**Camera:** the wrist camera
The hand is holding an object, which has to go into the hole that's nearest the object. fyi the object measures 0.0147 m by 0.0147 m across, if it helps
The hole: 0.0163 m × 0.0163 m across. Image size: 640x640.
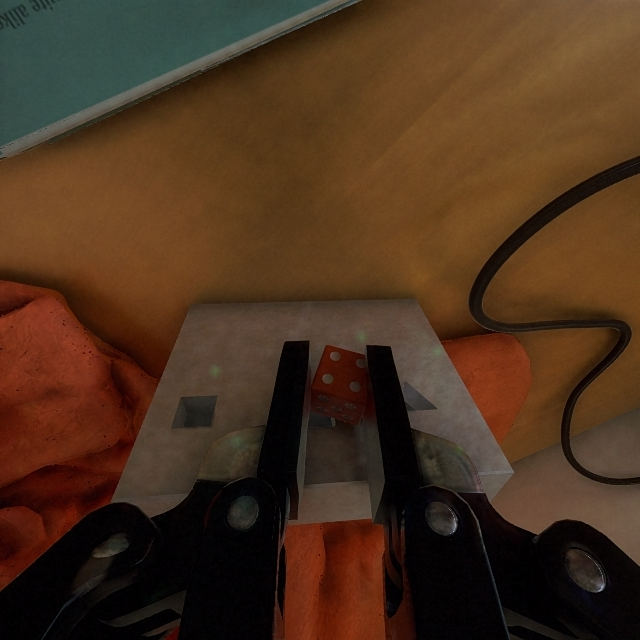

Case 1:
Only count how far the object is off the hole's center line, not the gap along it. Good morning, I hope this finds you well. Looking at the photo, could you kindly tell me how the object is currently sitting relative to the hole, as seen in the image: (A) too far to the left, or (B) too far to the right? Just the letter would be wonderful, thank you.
B

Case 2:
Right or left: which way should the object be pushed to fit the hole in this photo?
It should be pushed to the left.

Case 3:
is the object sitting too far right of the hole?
yes

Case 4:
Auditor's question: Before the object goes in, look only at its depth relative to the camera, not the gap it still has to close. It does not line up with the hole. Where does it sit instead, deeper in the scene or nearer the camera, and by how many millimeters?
Nearer the camera, 0.8 mm

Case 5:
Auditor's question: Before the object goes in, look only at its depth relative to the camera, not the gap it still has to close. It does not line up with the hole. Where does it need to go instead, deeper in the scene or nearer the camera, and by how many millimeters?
Deeper in the scene, 0.8 mm

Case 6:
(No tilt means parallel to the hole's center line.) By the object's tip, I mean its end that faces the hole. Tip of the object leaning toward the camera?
No

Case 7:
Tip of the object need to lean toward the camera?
Yes

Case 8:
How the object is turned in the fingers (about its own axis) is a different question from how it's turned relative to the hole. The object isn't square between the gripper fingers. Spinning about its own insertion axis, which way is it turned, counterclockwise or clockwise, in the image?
clockwise

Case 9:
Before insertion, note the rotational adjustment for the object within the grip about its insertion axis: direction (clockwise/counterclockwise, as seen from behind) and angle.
Counterclockwise, 15°

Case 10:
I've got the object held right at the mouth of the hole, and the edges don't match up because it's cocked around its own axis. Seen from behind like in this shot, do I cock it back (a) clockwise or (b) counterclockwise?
b

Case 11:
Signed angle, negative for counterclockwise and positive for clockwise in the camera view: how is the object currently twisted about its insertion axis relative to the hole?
21°
